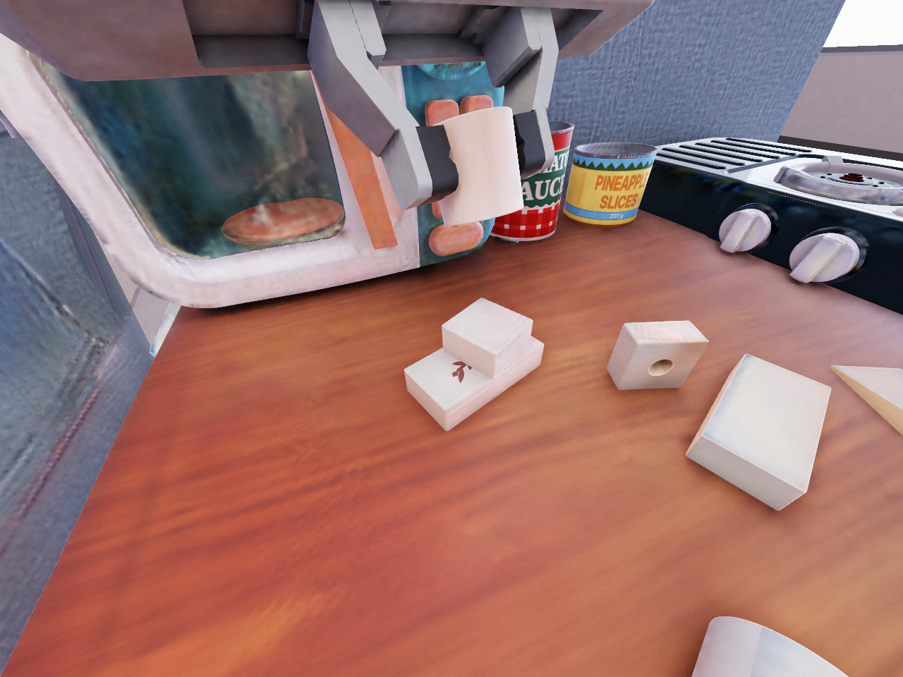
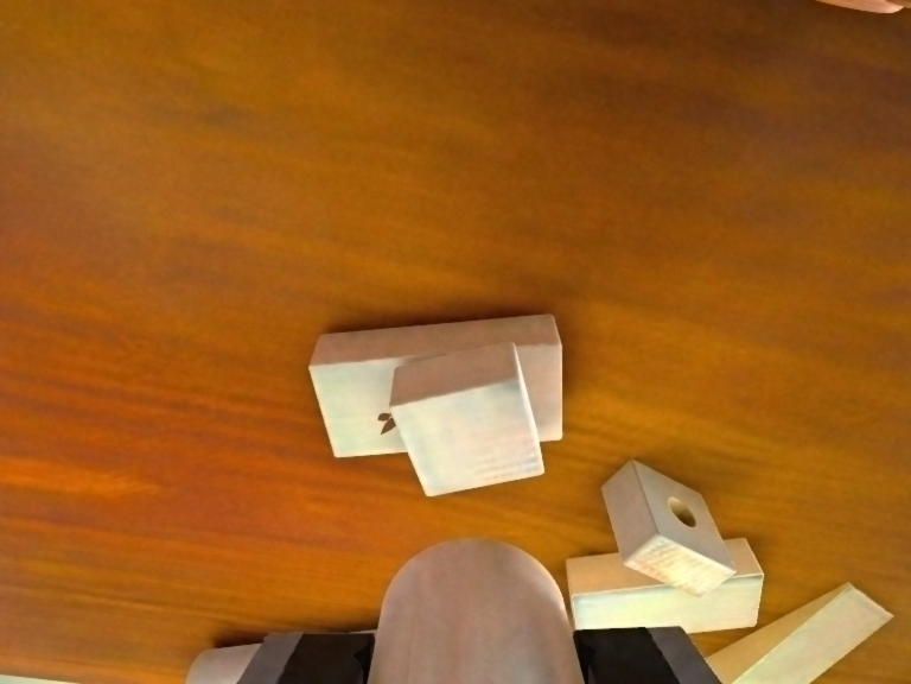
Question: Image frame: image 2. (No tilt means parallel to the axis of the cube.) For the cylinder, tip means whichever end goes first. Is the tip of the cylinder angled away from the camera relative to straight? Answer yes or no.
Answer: yes
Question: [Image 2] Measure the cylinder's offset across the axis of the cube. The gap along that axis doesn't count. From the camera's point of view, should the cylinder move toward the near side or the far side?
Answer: Toward the far side.
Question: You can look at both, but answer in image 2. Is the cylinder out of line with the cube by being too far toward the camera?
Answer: Yes
